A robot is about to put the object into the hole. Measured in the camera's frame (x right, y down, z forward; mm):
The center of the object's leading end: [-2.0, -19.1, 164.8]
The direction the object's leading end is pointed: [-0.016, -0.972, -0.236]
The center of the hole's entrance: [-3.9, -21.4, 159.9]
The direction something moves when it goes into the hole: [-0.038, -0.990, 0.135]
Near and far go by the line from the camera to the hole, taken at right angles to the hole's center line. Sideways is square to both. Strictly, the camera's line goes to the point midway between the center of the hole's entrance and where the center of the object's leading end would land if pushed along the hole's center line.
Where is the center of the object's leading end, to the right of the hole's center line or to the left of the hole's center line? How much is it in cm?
0.19 cm right
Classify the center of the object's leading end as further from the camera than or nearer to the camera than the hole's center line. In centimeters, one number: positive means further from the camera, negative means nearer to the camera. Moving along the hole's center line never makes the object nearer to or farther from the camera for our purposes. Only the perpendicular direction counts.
0.52
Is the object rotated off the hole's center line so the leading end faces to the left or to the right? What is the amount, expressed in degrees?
1° right
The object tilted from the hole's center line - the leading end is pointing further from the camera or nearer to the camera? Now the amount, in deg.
21° nearer
